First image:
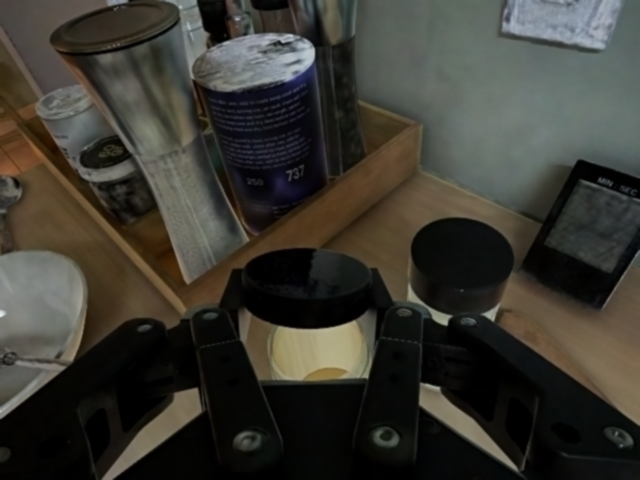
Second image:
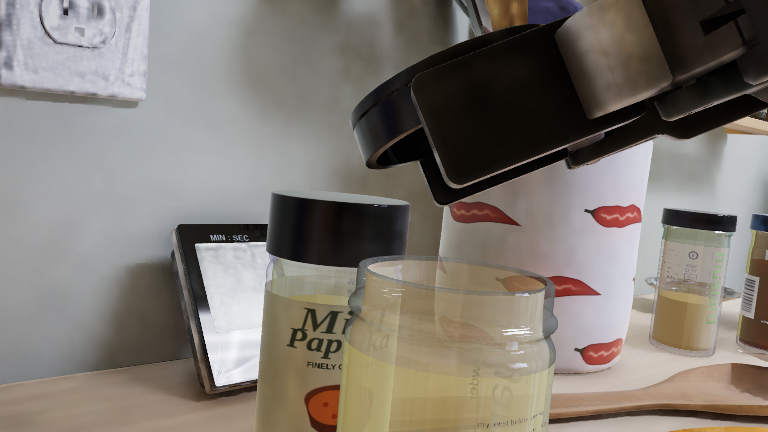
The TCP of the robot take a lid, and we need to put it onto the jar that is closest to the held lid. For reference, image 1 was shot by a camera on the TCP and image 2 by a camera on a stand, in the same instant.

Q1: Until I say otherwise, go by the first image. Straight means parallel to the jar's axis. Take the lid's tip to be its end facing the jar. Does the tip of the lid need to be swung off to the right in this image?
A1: Yes.
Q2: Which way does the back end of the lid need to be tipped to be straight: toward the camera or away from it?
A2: The back end needs to be tipped toward the camera.
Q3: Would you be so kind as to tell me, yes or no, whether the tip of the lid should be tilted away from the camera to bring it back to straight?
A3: Yes
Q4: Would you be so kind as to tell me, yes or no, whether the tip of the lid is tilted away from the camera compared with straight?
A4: No
